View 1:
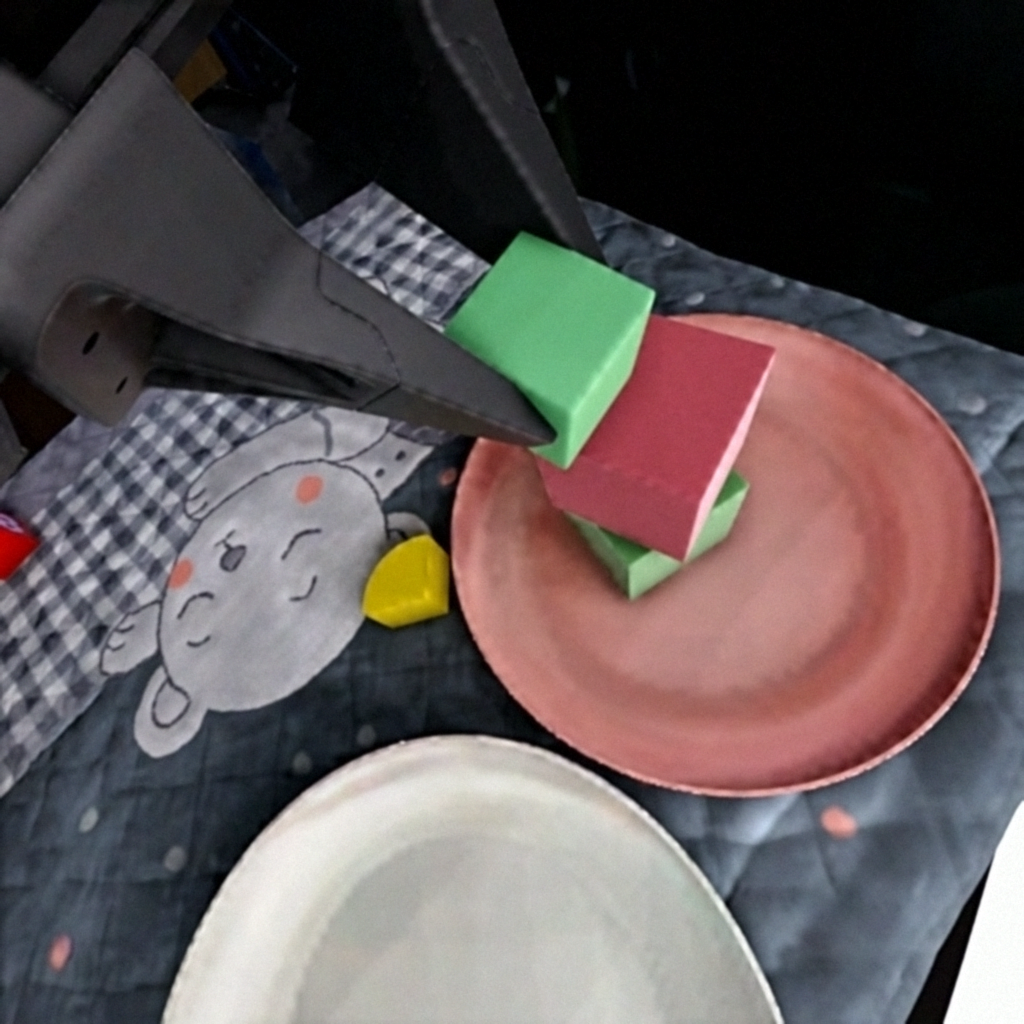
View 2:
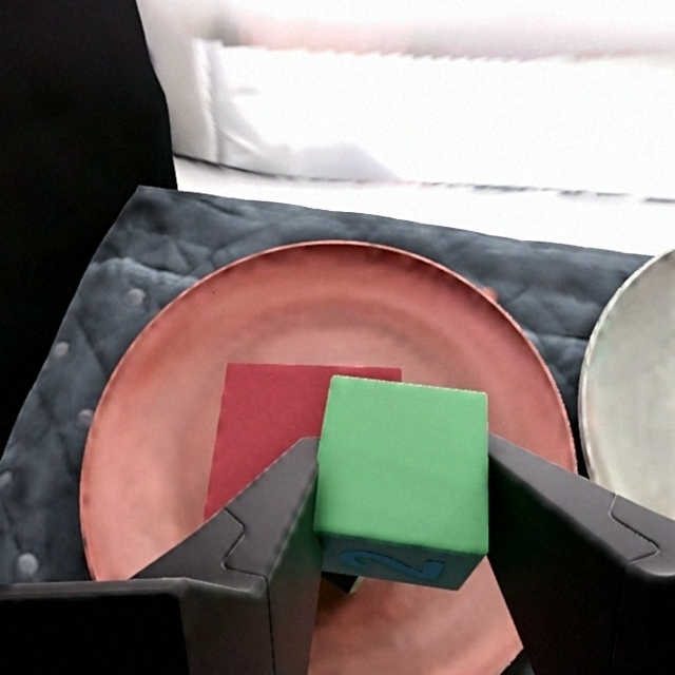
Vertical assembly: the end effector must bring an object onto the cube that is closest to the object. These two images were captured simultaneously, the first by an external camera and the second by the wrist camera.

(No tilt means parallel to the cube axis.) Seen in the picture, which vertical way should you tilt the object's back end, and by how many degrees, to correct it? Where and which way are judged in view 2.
Down, 12°
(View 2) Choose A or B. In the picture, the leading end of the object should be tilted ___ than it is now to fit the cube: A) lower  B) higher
B
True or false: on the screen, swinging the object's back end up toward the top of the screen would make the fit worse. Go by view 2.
True
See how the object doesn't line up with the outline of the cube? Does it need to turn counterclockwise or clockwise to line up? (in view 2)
counterclockwise
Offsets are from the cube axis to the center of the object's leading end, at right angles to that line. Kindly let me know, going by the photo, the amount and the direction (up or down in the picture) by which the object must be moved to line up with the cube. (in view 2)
Up, 16.9 mm
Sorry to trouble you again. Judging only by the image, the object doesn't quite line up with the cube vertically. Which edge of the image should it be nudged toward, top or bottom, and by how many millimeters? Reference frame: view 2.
Top, 16.9 mm
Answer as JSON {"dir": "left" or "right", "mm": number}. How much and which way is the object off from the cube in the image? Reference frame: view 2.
{"dir": "right", "mm": 22.1}
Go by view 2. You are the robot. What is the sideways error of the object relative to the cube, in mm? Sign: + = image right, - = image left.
+22.1 mm
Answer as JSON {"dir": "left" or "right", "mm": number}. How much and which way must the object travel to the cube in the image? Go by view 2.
{"dir": "left", "mm": 22.1}
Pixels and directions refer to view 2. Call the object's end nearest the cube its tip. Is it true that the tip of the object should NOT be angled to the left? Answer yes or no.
yes
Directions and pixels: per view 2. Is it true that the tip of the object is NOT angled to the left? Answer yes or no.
no
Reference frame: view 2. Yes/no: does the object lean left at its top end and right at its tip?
no
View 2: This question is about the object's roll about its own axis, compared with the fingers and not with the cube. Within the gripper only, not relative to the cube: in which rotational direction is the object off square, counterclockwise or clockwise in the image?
Clockwise
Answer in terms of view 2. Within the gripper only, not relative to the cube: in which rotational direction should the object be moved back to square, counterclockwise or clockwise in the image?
Counterclockwise
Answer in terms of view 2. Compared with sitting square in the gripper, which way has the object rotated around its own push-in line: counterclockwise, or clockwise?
It has rotated clockwise, by 10 degrees.
